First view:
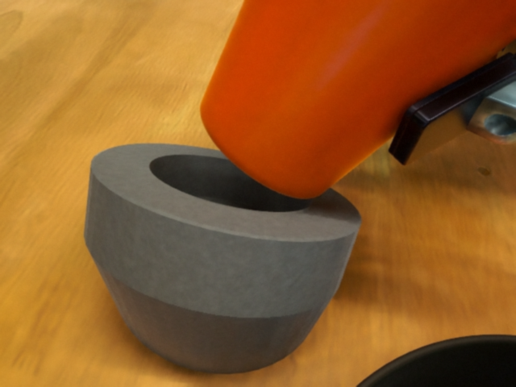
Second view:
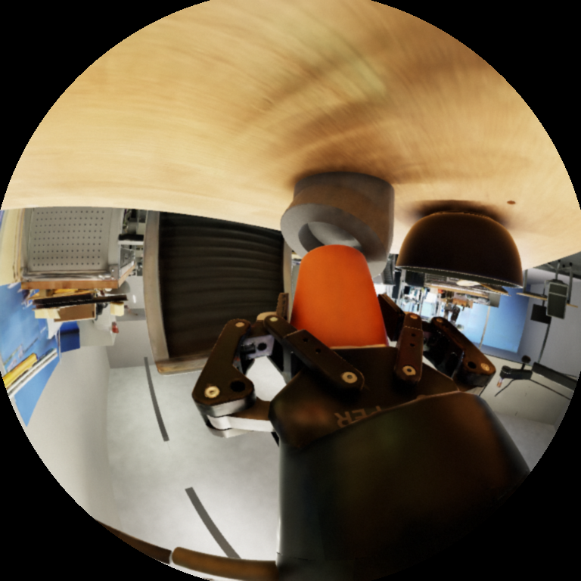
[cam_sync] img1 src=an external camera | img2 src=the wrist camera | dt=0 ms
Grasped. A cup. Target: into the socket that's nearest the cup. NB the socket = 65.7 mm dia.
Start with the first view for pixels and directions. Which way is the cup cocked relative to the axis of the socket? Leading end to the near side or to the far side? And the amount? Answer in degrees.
13.9° to the far side
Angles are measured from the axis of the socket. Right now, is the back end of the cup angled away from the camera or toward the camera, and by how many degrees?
Toward the camera, 13.9 degrees
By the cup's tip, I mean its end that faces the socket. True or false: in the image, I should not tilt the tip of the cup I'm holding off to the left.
True
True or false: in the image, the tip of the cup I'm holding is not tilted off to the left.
False
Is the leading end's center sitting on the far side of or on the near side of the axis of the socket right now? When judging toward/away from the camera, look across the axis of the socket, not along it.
Near side
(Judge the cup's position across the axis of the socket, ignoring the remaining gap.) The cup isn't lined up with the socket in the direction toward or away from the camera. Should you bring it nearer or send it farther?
Farther
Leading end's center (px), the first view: [260, 150]
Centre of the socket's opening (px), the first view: [233, 178]
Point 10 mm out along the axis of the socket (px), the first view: [238, 155]
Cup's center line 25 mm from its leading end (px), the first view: [300, 97]
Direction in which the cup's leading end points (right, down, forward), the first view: [-0.56, 0.69, 0.45]
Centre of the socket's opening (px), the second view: [330, 247]
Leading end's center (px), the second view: [333, 262]
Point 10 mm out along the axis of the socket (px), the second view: [326, 256]
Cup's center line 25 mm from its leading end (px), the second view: [334, 288]
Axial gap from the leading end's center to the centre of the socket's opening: 14 mm
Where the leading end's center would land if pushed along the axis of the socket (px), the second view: [338, 249]
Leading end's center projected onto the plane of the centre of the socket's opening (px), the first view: [252, 185]
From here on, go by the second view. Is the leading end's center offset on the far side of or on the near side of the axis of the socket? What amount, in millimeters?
4 mm to the near side
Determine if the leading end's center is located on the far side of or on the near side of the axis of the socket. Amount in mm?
4 mm to the near side
